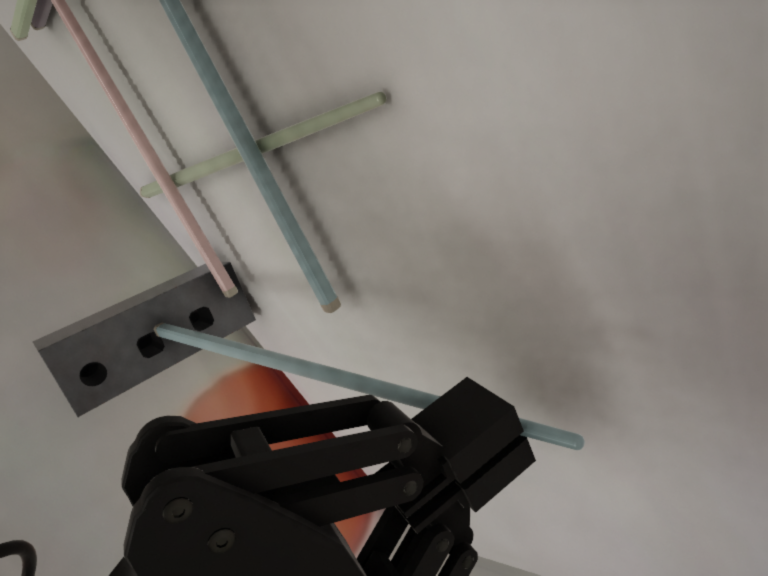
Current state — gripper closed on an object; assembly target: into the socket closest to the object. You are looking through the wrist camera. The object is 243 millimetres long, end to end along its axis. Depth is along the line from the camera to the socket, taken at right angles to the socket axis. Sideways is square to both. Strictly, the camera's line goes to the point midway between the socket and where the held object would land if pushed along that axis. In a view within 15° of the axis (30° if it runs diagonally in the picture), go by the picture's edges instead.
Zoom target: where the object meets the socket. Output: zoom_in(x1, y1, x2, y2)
zoom_in(100, 270, 210, 380)
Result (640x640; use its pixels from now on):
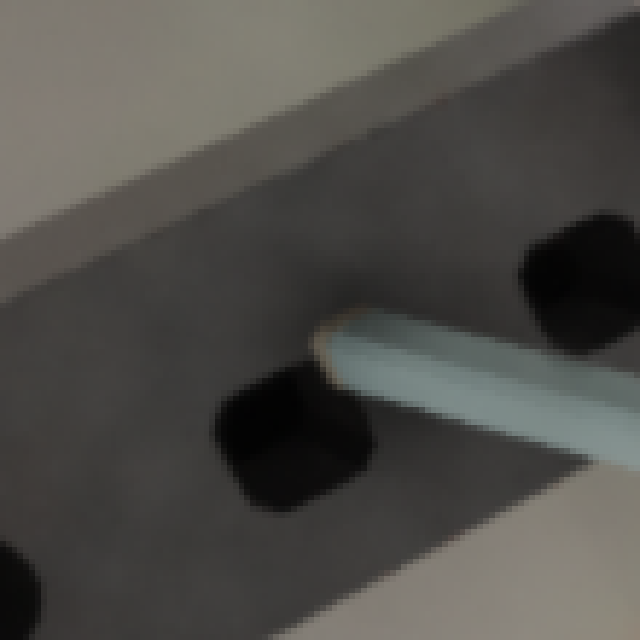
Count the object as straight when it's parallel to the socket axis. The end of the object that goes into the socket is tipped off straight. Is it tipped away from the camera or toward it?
toward
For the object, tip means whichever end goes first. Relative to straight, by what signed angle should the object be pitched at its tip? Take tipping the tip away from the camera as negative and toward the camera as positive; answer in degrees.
-4.9°
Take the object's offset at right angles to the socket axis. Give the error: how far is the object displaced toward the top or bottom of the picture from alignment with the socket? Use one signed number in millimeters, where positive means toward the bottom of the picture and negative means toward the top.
-9.7 mm
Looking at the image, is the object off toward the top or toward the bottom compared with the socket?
It's off toward the top of the image.
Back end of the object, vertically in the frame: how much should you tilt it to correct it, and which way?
3.0°, down
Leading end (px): (351, 346)
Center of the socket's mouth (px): (295, 436)
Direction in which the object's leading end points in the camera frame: [-0.69, -0.04, 0.72]
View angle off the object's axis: 21.3°
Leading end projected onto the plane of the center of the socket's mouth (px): (348, 344)
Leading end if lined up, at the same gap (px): (298, 437)
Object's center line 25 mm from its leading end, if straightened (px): (427, 377)
